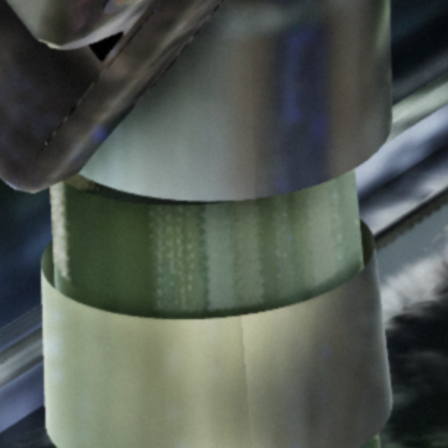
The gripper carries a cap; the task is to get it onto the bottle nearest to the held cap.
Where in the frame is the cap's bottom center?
(218, 123)
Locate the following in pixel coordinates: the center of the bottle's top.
(199, 147)
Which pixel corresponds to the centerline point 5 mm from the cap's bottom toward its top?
(217, 72)
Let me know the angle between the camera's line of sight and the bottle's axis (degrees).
68.5°
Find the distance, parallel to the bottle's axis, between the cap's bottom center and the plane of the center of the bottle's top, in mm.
4 mm
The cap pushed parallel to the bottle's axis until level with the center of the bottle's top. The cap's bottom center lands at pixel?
(221, 164)
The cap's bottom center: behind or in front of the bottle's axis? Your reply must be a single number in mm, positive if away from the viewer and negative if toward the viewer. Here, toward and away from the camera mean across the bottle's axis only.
-5
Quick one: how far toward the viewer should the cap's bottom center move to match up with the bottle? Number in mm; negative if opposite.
-5
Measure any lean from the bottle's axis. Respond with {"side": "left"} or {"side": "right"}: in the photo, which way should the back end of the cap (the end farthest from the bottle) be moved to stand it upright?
{"side": "left"}
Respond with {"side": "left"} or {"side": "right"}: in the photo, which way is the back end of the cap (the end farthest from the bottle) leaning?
{"side": "right"}
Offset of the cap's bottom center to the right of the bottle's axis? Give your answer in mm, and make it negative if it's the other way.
+2
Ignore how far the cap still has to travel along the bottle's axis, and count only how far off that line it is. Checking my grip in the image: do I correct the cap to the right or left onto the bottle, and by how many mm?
Left, 2 mm
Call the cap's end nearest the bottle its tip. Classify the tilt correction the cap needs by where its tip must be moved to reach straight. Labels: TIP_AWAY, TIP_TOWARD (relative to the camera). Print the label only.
TIP_TOWARD
